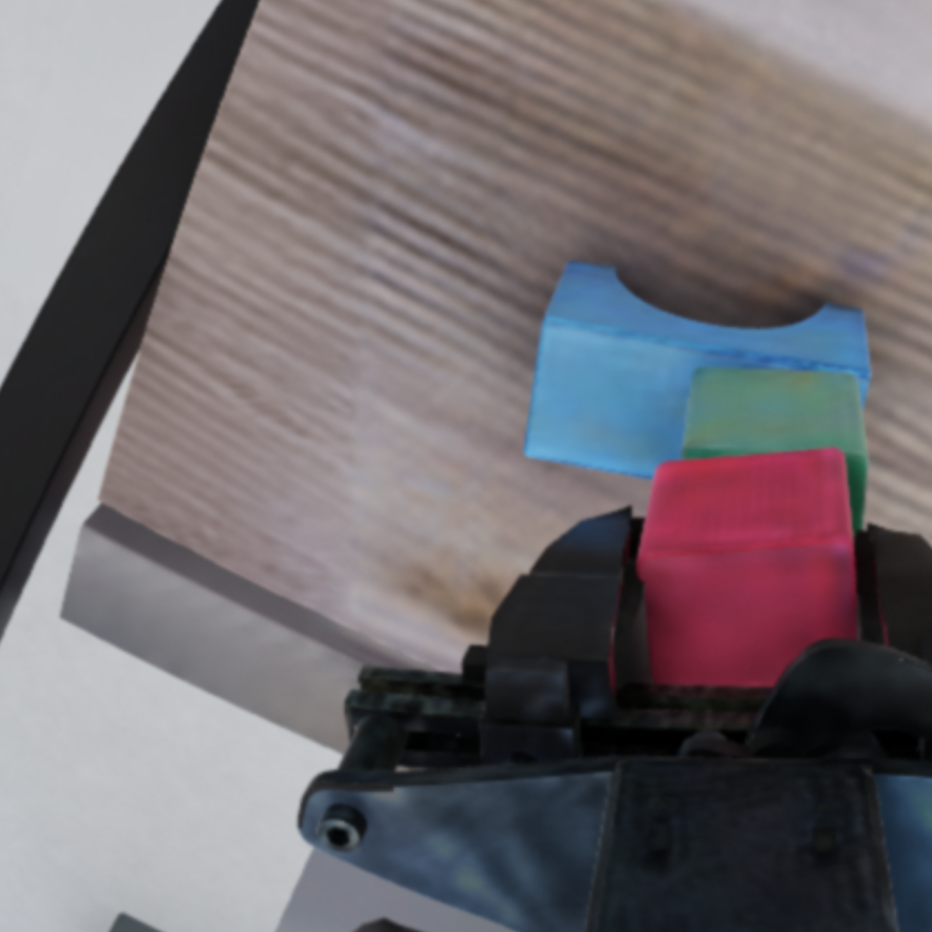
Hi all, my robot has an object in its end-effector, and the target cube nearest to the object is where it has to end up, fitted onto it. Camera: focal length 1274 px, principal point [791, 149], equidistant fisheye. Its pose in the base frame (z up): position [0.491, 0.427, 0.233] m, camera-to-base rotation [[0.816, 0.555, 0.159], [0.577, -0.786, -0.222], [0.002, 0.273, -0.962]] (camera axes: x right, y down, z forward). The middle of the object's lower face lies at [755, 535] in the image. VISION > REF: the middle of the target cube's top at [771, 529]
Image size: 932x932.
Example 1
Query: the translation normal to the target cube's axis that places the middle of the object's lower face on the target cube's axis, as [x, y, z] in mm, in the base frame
[1.9, 1.6, 0.0]

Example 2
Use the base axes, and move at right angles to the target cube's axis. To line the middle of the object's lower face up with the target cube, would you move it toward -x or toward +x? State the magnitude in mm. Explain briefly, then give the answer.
Move to the right ≈ 2.5 mm, along [0.84, 0.55, 0.00]
Move away from the viewer ≈ -0.2 mm, along [0.55, -0.84, 0.00]
x: 2.5 × 0.84 + -0.2 × 0.55 = 2.0 mm
=> +x, 2.0 mm

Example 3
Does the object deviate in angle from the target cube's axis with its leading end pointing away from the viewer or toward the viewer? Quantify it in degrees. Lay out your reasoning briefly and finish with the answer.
If it were straight, the object would be seen about 33° from end-on
It's seen about 30° from end-on
Its back end leans 33 - 30 = 3° toward the viewer, so its leading end points away from the viewer
=> away, 3 degrees

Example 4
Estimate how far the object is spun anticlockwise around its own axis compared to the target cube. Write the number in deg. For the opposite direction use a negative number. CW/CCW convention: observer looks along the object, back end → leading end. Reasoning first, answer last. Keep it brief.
Across its leading end, its midline runs from [663, 540] to [849, 529]
Matched to the target cube, that would run from [662, 531] to [849, 538]
So it's rolled about 6° anticlockwise
=> 6

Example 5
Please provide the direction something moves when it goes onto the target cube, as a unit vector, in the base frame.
[0.00, 0.00, -1.00]

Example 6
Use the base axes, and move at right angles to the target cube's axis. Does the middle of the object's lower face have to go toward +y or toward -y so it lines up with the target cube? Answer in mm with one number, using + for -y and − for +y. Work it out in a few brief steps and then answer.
Move to the right ≈ 2.5 mm, along [0.84, 0.55, 0.00]
Move away from the viewer ≈ -0.2 mm, along [0.55, -0.84, 0.00]
y: 2.5 × 0.55 + -0.2 × -0.84 = 1.5 mm
=> -1.5

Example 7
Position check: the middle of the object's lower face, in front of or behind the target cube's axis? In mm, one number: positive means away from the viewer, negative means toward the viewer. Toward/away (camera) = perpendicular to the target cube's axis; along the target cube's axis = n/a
0.2

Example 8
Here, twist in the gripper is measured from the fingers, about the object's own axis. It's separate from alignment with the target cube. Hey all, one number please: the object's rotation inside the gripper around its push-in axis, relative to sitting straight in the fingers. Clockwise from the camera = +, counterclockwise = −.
-5°

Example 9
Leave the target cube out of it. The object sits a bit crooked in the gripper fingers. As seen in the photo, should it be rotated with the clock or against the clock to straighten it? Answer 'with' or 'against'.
with

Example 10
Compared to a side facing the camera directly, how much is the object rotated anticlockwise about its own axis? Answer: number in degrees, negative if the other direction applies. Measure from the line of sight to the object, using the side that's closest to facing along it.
6

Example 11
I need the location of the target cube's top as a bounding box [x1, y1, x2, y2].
[678, 445, 870, 606]

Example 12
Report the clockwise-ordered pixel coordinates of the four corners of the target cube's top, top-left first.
[679, 445], [870, 452], [858, 606], [678, 599]

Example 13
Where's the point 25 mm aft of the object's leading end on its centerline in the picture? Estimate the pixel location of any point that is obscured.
[754, 621]

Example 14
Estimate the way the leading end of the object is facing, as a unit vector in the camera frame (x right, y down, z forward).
[-0.02, -0.21, 0.98]

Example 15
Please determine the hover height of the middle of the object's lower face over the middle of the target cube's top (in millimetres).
1.6 mm

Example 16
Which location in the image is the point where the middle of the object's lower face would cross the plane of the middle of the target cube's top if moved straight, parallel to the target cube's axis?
[756, 530]

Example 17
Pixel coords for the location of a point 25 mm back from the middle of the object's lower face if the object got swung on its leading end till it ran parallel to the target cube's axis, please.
[751, 630]
